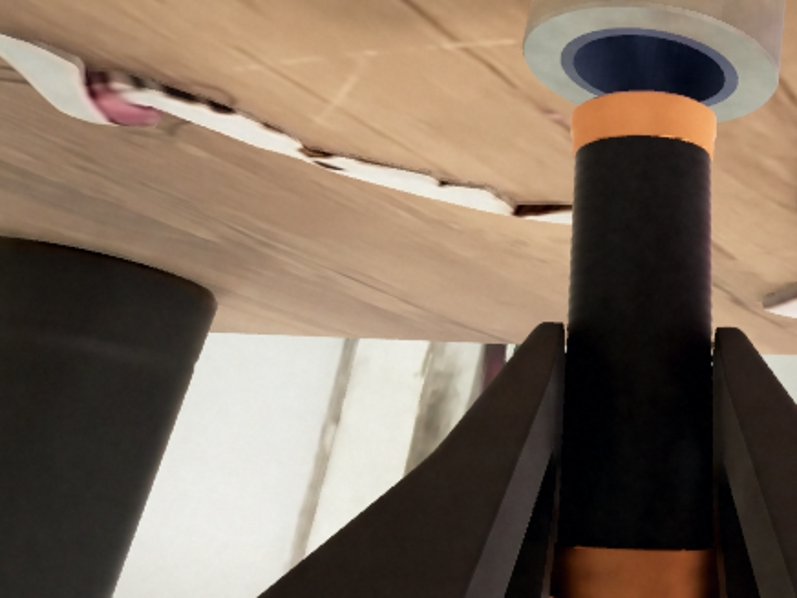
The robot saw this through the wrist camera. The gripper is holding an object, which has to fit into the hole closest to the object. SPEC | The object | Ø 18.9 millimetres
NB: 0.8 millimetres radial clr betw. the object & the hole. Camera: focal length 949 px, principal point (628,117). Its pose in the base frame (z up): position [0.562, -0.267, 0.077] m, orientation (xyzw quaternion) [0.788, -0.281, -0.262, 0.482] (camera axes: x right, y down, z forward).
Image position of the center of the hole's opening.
(648,72)
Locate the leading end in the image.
(643,116)
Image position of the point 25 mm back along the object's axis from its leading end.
(639,308)
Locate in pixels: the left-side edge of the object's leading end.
(571,113)
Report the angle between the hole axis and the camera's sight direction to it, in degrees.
64
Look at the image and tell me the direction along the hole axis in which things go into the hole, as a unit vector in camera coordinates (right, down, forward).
[0.14, -0.91, 0.40]
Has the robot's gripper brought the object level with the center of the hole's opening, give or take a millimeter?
no
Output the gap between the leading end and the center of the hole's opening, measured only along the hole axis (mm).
7
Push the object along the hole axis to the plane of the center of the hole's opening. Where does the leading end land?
(650,72)
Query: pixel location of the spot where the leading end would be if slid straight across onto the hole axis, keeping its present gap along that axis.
(642,117)
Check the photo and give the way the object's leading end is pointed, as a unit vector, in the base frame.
[-0.05, 0.12, -0.99]
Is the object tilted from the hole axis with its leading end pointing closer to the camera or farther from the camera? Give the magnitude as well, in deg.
3° closer
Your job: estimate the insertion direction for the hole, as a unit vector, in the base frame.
[0.00, 0.00, -1.00]
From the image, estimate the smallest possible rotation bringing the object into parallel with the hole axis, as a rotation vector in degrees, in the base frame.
[-7, -3, 0]
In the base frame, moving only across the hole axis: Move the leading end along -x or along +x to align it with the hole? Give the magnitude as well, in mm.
0 mm
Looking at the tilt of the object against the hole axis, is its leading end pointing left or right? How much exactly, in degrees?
7° left
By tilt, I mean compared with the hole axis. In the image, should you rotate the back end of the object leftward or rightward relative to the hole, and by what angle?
Leftward, 7°
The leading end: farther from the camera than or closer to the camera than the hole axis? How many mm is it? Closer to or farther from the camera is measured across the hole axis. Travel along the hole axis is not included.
0 mm
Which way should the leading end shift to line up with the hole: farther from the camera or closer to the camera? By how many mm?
0 mm
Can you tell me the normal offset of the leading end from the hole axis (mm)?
0
